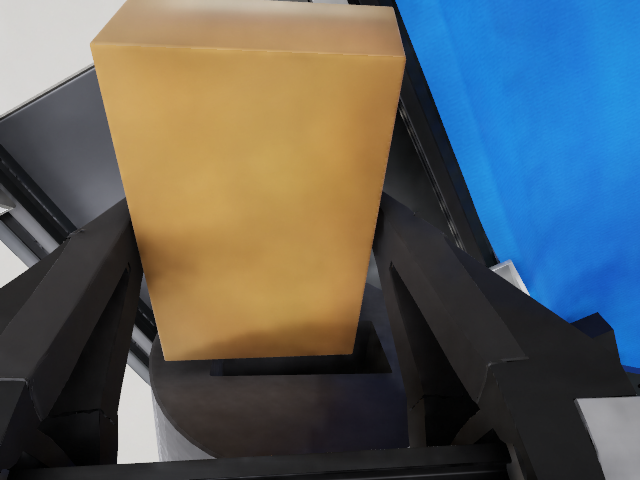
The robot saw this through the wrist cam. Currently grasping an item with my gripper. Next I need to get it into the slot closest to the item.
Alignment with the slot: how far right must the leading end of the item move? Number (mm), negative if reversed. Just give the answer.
14.8

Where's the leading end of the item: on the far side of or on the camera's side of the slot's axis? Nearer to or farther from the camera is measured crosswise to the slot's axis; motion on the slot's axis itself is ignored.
camera's side

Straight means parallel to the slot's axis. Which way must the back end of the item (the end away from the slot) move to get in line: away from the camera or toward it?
Away from the camera

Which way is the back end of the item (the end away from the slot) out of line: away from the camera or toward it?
Toward it

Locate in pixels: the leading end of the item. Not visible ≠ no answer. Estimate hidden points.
[260, 325]

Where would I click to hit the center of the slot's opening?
[300, 345]

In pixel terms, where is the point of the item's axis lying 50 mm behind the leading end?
[260, 217]

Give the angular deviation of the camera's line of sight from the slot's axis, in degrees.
48°

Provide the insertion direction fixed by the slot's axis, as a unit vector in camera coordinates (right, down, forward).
[-0.09, 0.86, 0.50]

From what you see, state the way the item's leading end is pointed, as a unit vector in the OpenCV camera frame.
[-0.08, 0.73, 0.67]

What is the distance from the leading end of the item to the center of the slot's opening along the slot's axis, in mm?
10.0 mm

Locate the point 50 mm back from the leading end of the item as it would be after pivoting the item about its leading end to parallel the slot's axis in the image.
[264, 198]

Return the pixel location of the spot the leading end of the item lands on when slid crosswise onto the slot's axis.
[302, 324]

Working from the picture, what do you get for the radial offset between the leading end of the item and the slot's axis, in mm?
14.9 mm
